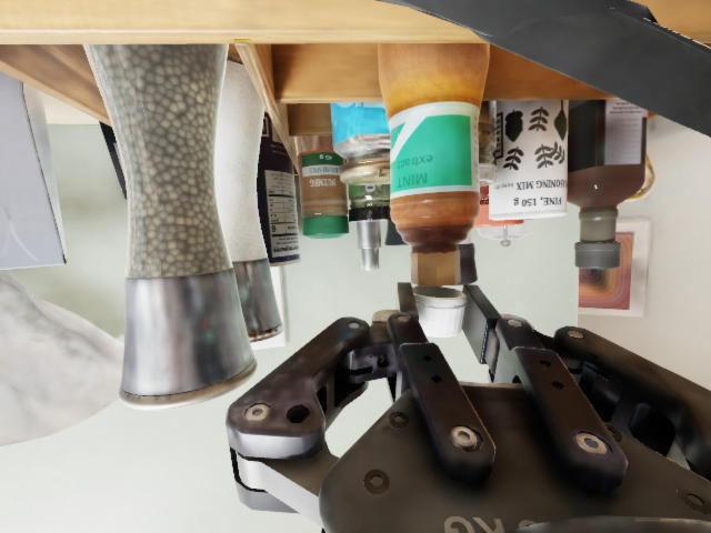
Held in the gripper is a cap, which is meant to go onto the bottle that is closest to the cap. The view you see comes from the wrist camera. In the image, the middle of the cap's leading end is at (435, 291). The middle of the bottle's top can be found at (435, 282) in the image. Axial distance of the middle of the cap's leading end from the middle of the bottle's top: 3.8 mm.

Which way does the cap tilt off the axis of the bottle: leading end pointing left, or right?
right

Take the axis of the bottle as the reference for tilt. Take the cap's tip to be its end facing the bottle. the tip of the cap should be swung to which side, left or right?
left

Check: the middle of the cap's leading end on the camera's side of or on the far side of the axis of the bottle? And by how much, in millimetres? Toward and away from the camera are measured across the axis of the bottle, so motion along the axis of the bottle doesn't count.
Hard to tell from this view: probably between 12 mm to the camera's side and 3 mm to the far side. A closer look or another angle would help.
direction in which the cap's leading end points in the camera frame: [0.04, -0.99, -0.15]
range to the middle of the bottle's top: 17.3 cm

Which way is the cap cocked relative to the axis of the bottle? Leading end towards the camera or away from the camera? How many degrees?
1 degree towards

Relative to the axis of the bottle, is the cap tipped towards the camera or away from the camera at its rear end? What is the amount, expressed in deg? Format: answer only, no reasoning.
1 degree away
